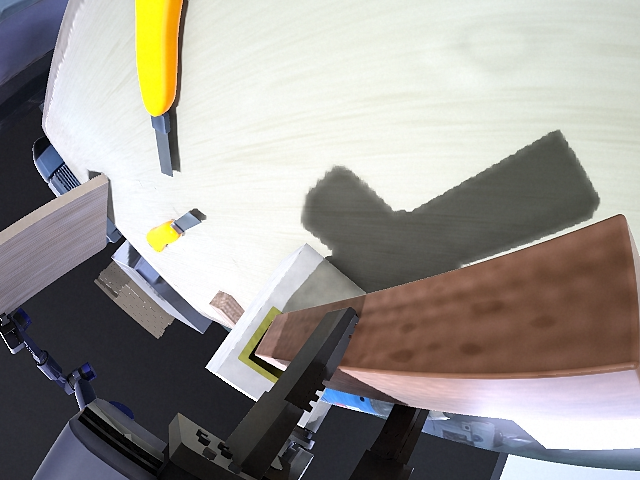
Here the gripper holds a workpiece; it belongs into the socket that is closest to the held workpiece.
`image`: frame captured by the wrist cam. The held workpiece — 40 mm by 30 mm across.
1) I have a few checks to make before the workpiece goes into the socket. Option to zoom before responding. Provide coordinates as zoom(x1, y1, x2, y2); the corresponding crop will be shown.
zoom(210, 170, 520, 480)
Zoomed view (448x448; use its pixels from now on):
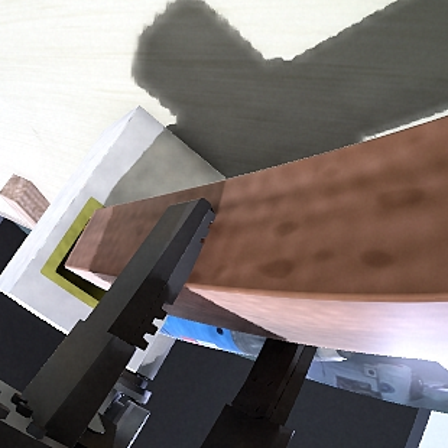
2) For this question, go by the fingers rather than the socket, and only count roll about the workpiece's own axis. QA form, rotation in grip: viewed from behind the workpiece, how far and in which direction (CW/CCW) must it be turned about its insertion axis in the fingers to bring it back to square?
5.8° CW
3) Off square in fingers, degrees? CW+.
-5.8°
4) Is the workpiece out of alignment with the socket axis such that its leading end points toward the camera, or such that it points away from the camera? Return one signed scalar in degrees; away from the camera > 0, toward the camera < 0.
0.8
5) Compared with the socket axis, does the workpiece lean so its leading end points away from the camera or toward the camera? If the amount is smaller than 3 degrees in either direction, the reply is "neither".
neither
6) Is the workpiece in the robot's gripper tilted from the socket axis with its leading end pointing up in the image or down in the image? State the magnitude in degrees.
1.4 degrees up
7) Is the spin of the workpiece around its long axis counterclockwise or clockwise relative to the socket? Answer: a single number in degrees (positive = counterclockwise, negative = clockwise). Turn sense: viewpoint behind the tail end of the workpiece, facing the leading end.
4.9
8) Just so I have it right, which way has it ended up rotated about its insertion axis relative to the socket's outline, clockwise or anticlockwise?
Anticlockwise
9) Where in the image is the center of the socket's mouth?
(113, 267)
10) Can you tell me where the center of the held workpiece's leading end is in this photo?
(115, 258)
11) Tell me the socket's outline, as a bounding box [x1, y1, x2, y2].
[54, 209, 167, 322]
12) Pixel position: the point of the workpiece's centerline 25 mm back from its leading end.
(138, 260)
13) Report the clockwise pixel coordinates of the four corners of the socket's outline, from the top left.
(95, 209), (167, 262), (132, 322), (54, 271)
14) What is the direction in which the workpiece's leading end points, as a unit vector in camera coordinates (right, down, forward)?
[-0.45, 0.28, 0.85]
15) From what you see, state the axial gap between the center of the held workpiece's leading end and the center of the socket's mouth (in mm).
3.3
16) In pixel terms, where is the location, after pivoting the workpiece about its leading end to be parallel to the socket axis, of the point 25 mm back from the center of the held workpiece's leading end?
(139, 259)
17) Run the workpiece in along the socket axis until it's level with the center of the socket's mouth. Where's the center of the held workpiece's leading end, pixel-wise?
(113, 258)
